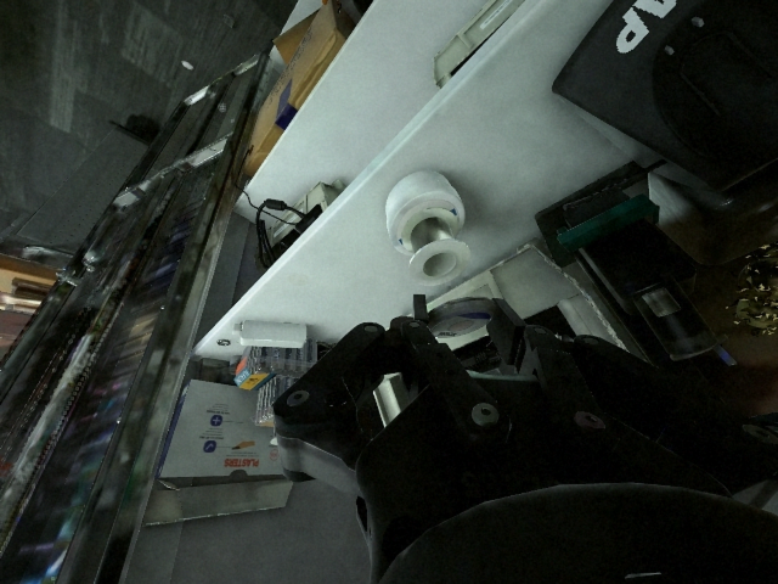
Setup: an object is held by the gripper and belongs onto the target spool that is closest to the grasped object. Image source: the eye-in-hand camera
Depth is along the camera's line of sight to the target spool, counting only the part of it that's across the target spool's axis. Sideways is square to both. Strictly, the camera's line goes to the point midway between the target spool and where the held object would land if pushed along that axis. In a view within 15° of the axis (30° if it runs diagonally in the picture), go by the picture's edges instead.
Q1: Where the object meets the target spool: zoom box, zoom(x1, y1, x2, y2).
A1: zoom(360, 190, 500, 330)
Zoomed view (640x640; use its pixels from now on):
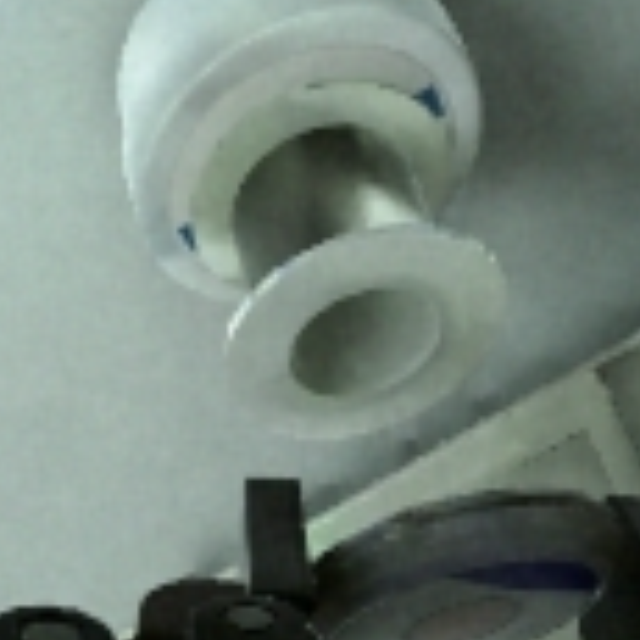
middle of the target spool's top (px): [366, 346]
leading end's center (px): [434, 543]
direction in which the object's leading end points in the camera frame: [-0.18, -0.85, 0.49]
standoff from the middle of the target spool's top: 34 mm
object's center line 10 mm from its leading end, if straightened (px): [457, 610]
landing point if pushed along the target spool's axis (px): [367, 346]
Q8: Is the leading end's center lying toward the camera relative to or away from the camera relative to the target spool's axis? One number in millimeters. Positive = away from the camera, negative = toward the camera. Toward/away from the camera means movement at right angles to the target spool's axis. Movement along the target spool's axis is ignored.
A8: 0
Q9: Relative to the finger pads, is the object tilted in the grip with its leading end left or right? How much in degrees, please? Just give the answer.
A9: left, 14 deg
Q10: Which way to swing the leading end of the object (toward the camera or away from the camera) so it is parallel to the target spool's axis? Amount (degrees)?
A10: away, 6 deg
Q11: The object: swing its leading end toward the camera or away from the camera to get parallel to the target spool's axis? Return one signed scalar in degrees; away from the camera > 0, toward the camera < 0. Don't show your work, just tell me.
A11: +6
